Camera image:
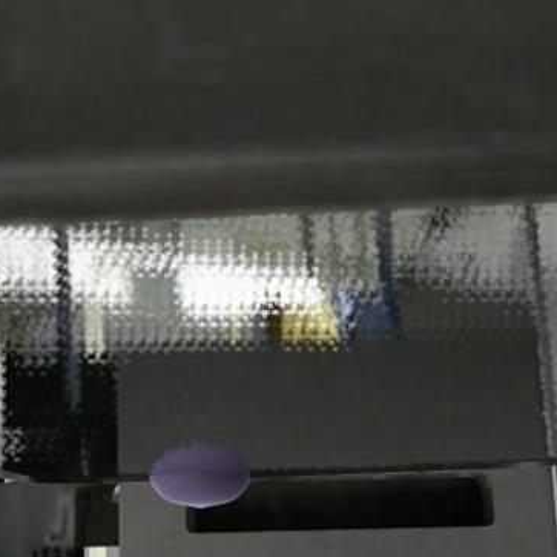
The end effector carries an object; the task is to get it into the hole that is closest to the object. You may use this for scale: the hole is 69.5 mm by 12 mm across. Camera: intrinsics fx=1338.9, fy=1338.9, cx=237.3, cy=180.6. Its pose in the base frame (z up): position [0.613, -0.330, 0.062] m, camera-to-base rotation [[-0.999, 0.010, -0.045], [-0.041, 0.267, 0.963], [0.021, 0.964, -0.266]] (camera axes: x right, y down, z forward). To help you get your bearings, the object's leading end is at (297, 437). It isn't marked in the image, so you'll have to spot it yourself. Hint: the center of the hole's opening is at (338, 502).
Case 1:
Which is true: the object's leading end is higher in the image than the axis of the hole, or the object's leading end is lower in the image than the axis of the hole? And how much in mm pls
3 mm higher
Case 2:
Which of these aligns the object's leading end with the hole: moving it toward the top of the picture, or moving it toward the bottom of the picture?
Down
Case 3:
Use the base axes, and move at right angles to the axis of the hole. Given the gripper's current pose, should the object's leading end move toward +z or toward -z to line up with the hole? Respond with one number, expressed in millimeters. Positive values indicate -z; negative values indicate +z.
-3
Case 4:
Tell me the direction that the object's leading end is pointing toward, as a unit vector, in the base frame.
[-0.09, 1.00, 0.00]
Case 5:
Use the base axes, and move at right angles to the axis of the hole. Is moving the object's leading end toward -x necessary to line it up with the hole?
Yes
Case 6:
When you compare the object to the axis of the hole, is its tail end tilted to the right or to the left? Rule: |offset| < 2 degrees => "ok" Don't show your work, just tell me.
ok
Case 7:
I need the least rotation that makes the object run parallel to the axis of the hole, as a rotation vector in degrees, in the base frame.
[0, 0, 1]
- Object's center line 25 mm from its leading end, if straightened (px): (291, 418)
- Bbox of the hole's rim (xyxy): [185, 471, 495, 533]
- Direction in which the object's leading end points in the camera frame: [0.05, 0.27, 0.96]
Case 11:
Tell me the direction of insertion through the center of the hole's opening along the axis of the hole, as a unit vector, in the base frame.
[-0.11, 0.99, 0.00]
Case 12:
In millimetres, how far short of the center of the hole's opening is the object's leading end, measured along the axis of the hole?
Unclear from nearly end-on: about 128 to 160 mm. A look from the side would settle it.
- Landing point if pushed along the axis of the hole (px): (312, 488)
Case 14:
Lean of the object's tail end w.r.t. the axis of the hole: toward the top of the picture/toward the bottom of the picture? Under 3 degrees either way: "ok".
ok
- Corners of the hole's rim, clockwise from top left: (185, 479), (491, 471), (495, 526), (185, 533)
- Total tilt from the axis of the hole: 0.9 degrees
